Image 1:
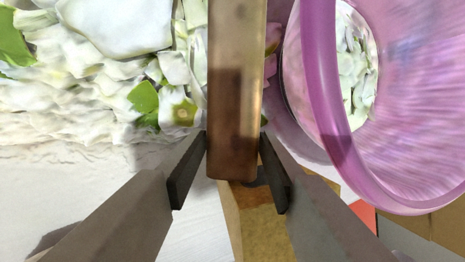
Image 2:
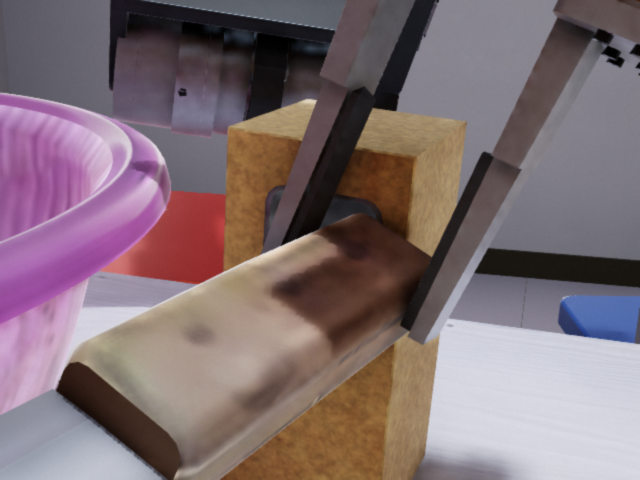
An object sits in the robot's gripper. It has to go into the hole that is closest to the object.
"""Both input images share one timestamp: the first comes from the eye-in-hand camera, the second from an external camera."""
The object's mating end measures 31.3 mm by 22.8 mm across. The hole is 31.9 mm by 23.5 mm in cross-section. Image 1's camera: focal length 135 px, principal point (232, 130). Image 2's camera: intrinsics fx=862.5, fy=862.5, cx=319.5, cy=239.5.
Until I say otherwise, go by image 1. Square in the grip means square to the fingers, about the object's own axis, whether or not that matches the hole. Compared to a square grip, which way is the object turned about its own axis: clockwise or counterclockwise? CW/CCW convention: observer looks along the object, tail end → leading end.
Clockwise
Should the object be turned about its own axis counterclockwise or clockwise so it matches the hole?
Counterclockwise
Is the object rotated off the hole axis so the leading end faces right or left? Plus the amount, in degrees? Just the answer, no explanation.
7° left
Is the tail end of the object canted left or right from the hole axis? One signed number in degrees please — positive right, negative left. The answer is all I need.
7
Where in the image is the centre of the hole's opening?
(263, 173)
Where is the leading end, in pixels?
(231, 173)
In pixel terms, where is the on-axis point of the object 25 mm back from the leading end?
(233, 136)
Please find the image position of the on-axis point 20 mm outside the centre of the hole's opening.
(262, 143)
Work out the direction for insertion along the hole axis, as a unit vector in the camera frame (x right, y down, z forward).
[0.09, 0.98, 0.16]
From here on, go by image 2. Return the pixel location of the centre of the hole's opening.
(320, 236)
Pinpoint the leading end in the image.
(385, 269)
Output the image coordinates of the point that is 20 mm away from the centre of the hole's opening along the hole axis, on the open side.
(291, 257)
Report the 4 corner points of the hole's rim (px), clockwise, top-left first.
(271, 186), (379, 205), (371, 287), (266, 264)
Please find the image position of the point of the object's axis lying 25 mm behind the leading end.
(343, 295)
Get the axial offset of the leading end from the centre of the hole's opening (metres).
0.0018
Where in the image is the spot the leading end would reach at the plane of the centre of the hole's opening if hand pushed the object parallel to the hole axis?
(387, 267)
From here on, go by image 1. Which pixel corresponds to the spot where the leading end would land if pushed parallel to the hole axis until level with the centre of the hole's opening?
(232, 175)
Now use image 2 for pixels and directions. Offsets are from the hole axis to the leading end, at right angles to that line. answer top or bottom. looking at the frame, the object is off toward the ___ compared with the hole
bottom
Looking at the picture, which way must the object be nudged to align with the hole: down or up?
Up
